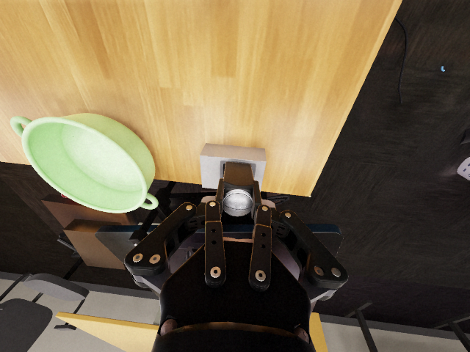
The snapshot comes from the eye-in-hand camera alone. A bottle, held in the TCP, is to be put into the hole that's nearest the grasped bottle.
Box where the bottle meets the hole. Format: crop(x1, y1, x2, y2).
crop(170, 130, 290, 250)
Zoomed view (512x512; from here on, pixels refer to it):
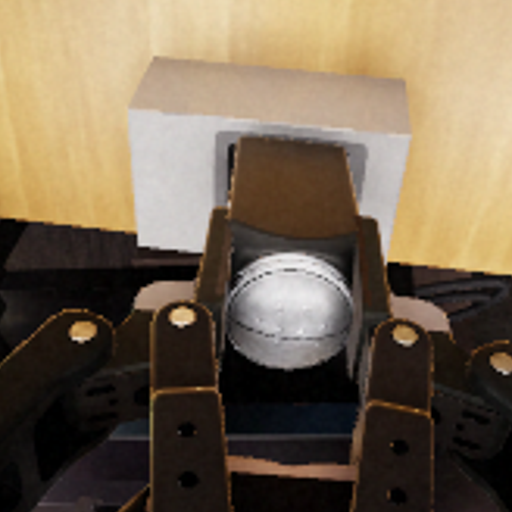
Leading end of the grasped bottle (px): (285, 187)
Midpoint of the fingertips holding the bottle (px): (291, 240)
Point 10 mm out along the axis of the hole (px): (283, 217)
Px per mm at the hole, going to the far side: 2.5
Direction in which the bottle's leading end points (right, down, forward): [0.00, -0.49, 0.87]
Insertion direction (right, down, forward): [0.09, -0.60, 0.80]
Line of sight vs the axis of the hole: 37 degrees
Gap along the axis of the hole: 3.5 mm
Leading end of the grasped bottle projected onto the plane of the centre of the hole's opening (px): (286, 180)
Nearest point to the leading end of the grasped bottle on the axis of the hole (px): (285, 204)
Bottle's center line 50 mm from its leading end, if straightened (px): (270, 301)
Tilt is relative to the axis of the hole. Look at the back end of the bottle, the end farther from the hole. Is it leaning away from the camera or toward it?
Toward it
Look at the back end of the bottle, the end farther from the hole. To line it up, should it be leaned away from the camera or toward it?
Away
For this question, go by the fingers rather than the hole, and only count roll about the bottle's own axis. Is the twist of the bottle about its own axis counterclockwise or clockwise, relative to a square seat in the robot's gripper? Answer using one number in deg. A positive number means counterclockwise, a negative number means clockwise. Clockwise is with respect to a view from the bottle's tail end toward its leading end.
-2
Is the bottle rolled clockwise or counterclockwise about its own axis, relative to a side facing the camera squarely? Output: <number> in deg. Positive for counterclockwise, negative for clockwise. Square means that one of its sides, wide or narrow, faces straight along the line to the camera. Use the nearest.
-8
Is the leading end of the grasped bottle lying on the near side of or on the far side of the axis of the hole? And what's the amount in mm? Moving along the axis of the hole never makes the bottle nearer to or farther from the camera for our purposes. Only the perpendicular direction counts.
Near side, 6.9 mm
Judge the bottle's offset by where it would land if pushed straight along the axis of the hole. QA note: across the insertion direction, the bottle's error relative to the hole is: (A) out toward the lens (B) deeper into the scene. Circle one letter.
A
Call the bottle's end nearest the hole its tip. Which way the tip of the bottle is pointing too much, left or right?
It points too much to the left.
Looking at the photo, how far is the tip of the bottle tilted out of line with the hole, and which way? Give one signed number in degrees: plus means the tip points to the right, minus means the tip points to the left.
-4°
